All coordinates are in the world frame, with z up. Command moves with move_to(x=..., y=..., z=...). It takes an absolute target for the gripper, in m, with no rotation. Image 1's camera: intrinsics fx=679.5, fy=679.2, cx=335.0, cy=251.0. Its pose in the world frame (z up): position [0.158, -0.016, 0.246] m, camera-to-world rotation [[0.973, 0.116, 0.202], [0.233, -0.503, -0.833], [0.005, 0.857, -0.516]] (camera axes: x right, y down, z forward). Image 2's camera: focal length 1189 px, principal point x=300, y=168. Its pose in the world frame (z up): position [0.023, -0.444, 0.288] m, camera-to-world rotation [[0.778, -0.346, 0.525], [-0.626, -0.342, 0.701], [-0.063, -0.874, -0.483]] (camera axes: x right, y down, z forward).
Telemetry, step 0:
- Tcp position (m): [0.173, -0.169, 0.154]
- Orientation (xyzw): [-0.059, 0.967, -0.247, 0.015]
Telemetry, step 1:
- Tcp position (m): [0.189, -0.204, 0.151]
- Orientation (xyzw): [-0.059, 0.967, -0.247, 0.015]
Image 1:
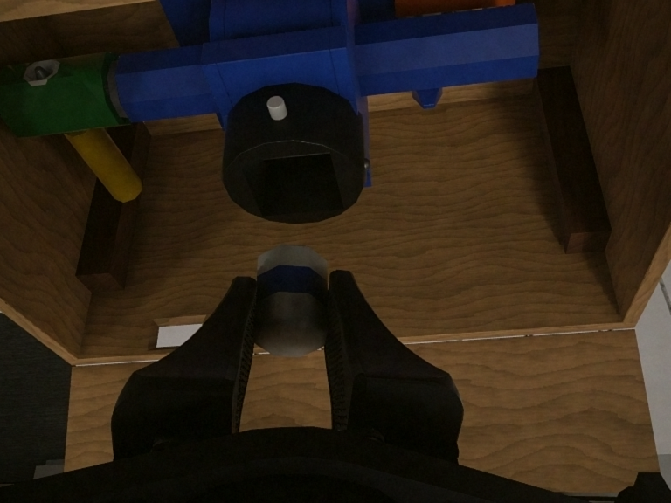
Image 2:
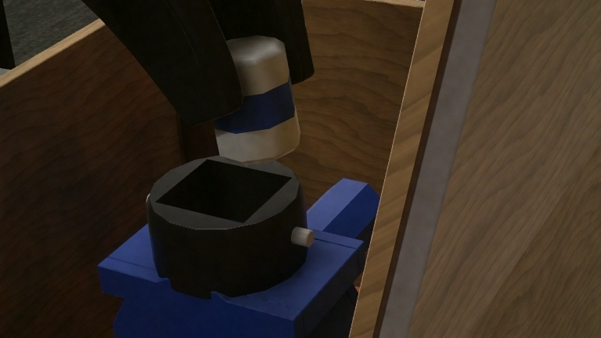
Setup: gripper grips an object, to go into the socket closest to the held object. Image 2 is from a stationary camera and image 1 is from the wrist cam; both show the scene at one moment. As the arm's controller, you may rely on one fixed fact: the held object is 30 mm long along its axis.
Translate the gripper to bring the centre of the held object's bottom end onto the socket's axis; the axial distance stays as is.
move_to(x=0.186, y=-0.187, z=0.151)
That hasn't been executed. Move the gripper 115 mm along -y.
move_to(x=0.189, y=-0.319, z=0.151)
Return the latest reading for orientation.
[-0.059, 0.967, -0.247, 0.015]
